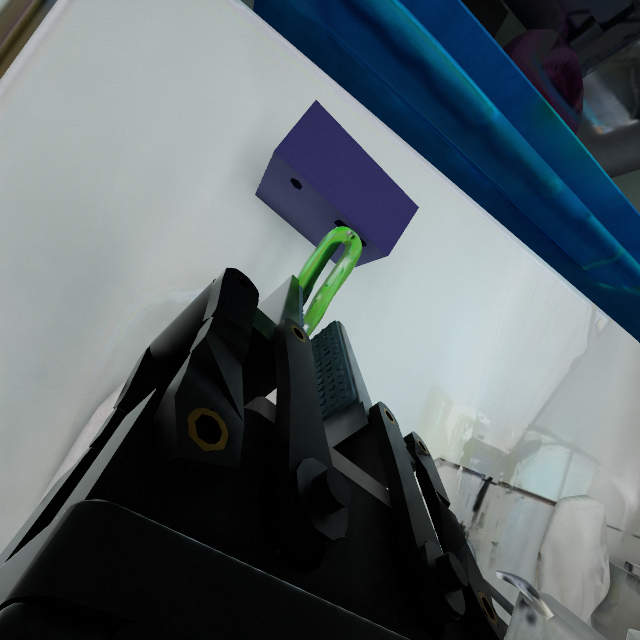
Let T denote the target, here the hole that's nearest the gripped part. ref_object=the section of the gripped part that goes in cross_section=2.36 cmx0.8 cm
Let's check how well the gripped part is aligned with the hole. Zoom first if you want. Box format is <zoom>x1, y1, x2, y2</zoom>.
<zoom>250, 150, 420, 320</zoom>
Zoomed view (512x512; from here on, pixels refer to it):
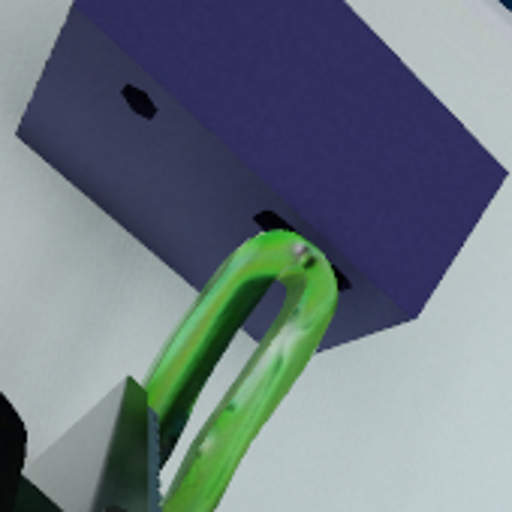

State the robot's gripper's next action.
Swing the gripped part's tail end 3° to the far side, pivoting on its leading end. Turn it 4° clockwise, as seen from its tail end. Move the gripped part 12.7 mm to the far side. Then guide it straight in.
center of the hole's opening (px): (303, 251)
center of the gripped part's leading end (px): (305, 249)
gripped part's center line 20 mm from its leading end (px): (253, 329)
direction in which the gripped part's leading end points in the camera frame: [0.51, -0.82, 0.27]
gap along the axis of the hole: 6.3 mm
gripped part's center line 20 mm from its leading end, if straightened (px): (249, 330)
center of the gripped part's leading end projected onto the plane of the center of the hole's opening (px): (322, 224)
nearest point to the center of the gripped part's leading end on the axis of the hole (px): (287, 275)
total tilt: 3°
